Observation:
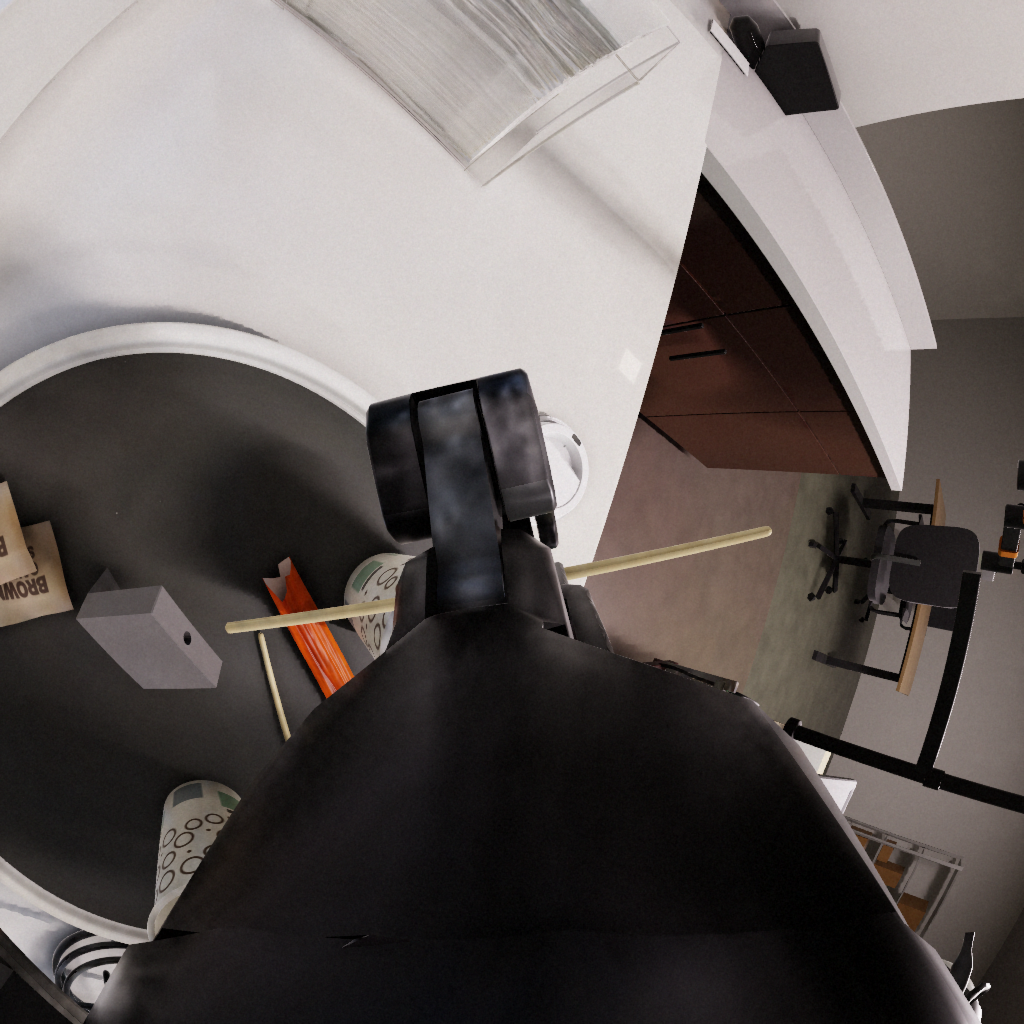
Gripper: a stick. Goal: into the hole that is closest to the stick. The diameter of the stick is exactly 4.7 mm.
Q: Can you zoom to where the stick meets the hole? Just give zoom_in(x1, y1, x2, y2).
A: zoom_in(150, 550, 290, 690)
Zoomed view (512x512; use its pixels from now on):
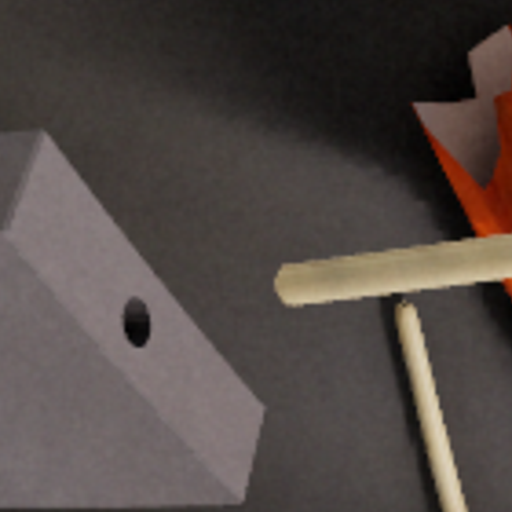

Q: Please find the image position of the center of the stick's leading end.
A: x=285, y=285

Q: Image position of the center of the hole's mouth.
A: x=136, y=322

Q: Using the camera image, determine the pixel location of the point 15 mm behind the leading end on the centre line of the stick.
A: x=381, y=273

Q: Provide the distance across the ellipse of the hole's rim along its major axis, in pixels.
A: 52

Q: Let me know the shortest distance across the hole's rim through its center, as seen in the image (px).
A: 28

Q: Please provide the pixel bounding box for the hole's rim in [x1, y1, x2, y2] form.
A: [122, 296, 150, 348]

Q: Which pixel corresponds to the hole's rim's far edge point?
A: x=150, y=321

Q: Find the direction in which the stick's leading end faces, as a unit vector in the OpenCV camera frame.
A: [-0.97, 0.20, 0.12]

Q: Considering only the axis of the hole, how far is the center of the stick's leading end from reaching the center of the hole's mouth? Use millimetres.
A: 21.5 mm

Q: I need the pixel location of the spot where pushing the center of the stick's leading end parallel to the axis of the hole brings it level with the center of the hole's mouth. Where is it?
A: x=141, y=296

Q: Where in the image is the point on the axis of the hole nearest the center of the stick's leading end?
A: x=281, y=312

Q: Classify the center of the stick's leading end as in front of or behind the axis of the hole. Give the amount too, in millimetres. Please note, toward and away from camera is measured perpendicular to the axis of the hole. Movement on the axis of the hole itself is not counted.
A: 1.8 mm behind

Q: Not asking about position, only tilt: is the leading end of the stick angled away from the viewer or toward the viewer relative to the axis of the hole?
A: away

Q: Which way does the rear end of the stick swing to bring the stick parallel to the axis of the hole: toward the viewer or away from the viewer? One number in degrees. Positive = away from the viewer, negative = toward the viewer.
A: 10

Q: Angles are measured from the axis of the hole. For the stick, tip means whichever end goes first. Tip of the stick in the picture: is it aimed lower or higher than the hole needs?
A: lower

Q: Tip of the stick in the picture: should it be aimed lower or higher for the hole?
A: higher

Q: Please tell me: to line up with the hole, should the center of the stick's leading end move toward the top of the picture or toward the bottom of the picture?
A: down

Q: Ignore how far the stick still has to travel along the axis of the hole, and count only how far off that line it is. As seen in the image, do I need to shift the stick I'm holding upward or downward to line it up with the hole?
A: downward

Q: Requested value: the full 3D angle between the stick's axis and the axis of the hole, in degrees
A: 10
